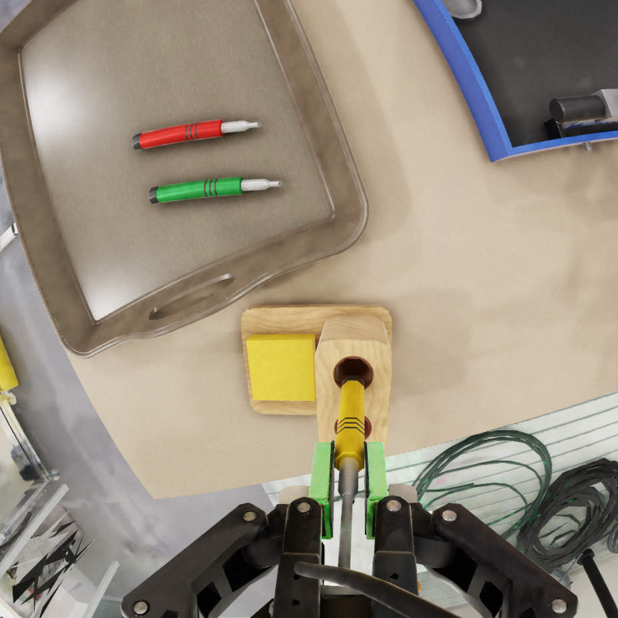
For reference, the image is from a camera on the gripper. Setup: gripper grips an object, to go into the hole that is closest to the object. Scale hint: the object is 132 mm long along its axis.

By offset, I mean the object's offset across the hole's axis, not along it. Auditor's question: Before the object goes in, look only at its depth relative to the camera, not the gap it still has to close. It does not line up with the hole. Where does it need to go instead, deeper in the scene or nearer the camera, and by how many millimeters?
Nearer the camera, 5.3 mm

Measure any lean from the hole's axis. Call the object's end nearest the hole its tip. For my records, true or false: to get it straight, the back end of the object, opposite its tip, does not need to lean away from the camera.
True

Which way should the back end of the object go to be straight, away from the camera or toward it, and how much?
Toward the camera, 2 degrees.
